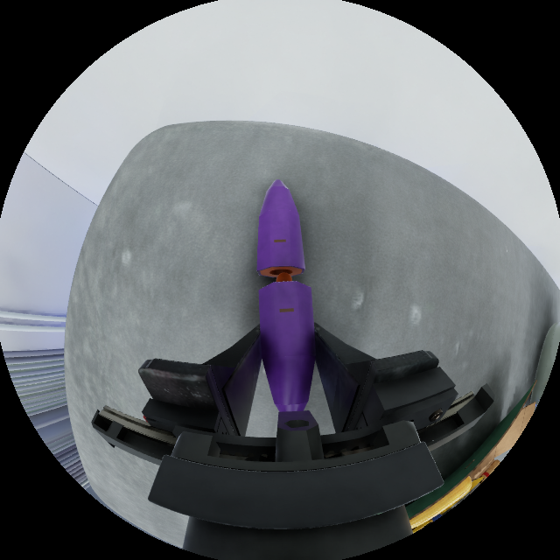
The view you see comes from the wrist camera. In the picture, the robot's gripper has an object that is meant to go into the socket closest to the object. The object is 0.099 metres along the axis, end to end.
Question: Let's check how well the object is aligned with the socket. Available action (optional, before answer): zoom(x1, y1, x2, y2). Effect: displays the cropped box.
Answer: zoom(230, 240, 330, 340)
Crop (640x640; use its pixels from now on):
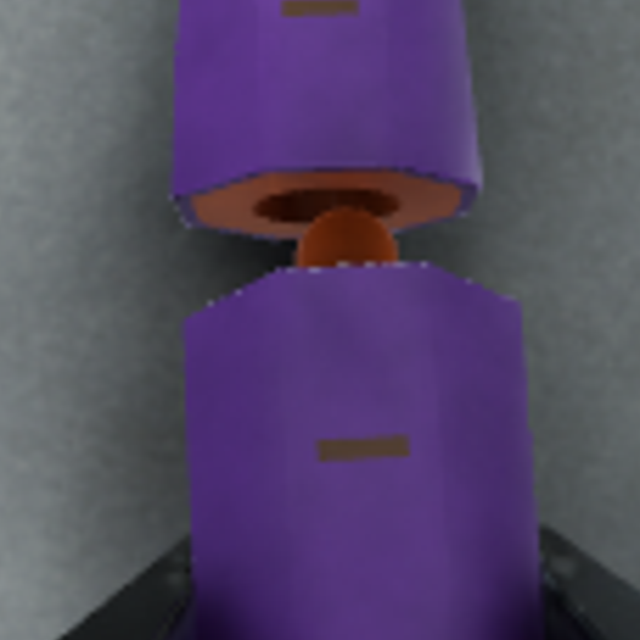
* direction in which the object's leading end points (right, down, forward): [-0.04, -0.88, 0.47]
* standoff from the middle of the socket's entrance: 2.2 mm
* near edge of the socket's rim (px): (326, 188)
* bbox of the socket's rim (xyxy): [254, 188, 399, 221]
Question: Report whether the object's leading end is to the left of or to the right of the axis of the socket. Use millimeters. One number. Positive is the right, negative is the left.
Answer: 1.9
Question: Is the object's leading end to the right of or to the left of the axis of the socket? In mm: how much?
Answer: right, 1.9 mm
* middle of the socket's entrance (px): (327, 206)
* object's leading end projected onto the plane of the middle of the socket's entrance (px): (343, 196)
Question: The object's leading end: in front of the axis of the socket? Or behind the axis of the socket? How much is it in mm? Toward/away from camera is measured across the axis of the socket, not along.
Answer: Hard to tell from this view: probably between 14.0 mm in front and 1.0 mm in front. I'd look again from closer, or from another side.
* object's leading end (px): (344, 215)
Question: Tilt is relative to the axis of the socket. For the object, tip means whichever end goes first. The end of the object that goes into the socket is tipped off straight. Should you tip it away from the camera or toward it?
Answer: toward
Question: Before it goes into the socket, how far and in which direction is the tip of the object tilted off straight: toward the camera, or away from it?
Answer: 17° away from the camera
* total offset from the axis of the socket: 4.8 mm
